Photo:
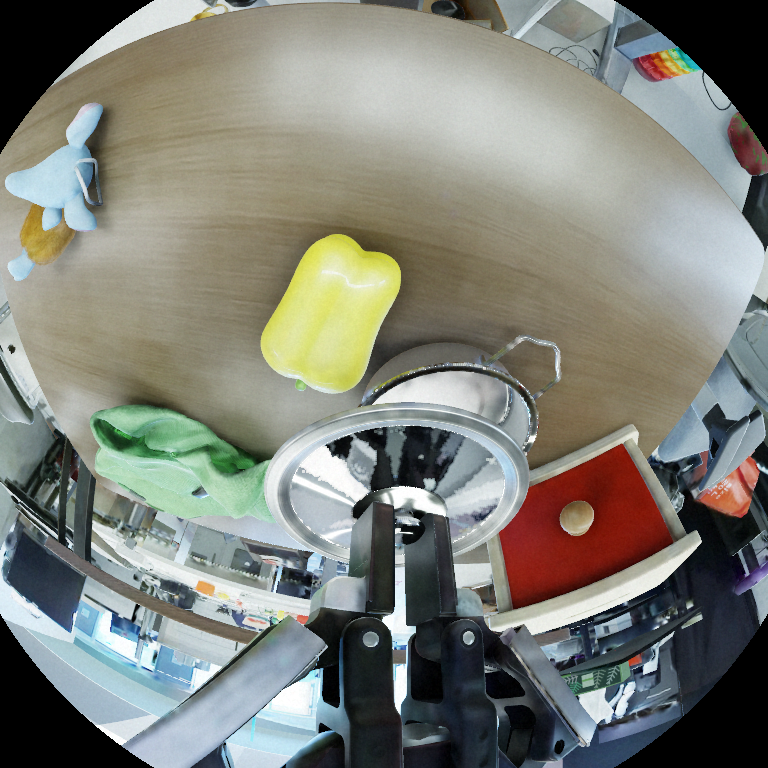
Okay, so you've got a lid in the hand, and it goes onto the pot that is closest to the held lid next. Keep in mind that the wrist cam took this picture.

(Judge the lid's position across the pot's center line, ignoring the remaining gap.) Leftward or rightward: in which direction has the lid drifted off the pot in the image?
Leftward
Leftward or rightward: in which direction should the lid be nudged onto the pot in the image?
Rightward
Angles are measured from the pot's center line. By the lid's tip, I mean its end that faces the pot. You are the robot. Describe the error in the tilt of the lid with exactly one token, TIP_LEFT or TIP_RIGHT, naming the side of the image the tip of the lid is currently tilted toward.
TIP_LEFT
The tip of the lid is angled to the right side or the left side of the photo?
It is angled to the left side.
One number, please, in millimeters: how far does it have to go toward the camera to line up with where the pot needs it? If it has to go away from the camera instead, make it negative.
-19.0 mm
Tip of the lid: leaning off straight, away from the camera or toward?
Away
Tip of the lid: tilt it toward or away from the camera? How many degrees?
Toward, 5°
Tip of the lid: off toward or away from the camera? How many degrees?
Away, 5°
